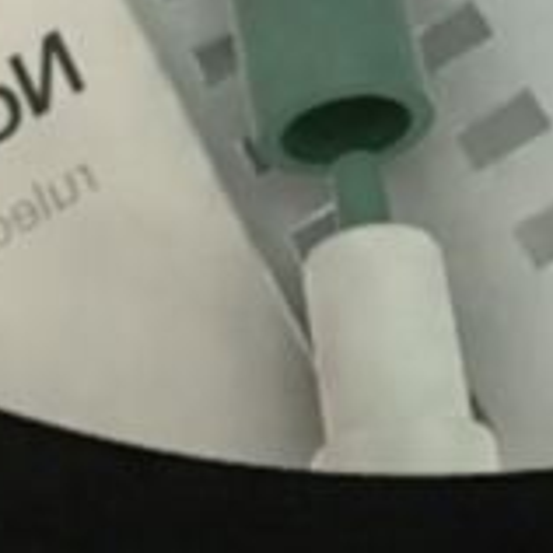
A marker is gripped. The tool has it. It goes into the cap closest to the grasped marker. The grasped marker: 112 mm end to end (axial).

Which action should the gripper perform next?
Swing the marker's back end 2.7° to the right and 3.0° further from the camera, pivoting on its leading end. Shift the marker 2 mm further from the camera. Then guide it straight in.
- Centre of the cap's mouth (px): (346, 130)
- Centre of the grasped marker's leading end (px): (354, 156)
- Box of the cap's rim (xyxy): [279, 95, 412, 164]
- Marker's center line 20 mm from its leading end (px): (395, 408)
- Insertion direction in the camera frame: [-0.17, -0.89, 0.42]
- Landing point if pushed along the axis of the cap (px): (345, 115)
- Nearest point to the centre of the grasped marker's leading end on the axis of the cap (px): (354, 170)
